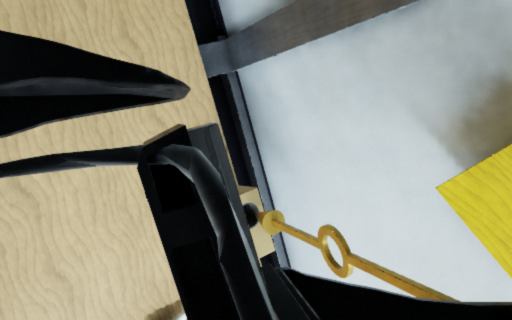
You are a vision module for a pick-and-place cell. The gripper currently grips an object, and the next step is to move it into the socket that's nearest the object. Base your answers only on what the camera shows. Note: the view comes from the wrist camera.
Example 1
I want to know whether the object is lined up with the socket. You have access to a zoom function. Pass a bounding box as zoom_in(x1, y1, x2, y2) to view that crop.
zoom_in(210, 150, 310, 250)
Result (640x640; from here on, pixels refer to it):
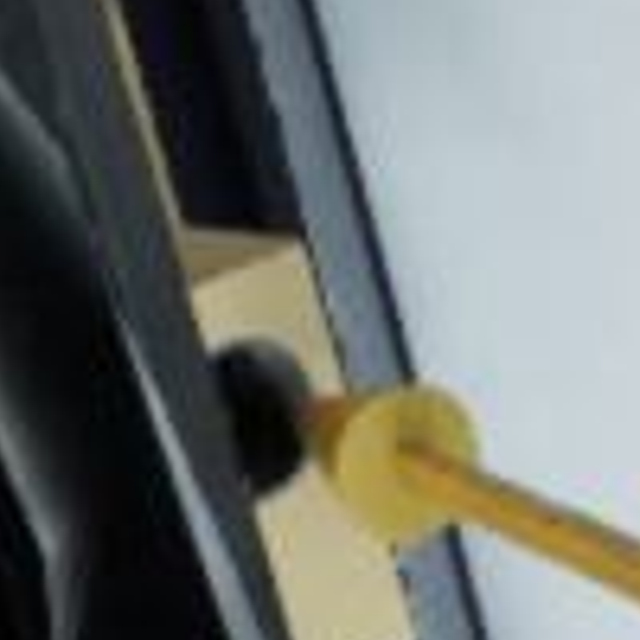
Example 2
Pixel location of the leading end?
(293, 409)
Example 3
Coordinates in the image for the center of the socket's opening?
(246, 422)
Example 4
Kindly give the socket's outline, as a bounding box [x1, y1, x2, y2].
[179, 346, 312, 498]
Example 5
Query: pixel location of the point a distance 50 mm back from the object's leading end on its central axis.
(471, 492)
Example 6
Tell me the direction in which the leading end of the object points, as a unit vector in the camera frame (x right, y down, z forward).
[-0.35, -0.05, 0.93]
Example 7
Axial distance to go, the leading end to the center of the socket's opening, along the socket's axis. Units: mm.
2.4 mm
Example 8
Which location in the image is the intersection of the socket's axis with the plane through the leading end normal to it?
(256, 424)
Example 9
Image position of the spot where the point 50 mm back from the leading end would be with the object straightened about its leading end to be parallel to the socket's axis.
(537, 459)
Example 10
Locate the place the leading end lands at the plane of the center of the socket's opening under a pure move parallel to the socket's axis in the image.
(283, 407)
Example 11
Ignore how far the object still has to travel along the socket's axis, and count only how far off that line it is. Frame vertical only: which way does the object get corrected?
Toward the bottom
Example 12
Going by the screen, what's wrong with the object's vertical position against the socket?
It's high
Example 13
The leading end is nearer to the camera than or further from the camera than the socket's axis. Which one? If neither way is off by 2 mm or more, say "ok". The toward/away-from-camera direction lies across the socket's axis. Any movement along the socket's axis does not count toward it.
Further
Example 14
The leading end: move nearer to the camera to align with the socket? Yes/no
Yes
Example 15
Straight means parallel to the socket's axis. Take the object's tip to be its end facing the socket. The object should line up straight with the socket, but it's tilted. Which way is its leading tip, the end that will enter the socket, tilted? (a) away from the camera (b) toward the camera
a
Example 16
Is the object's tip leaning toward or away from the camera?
It's leaning away from the camera.
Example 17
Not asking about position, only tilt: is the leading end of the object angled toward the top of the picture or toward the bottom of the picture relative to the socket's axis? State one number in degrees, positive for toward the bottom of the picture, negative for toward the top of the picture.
-5
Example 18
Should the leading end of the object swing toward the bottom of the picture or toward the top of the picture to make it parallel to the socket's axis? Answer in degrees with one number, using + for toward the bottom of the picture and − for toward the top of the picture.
5
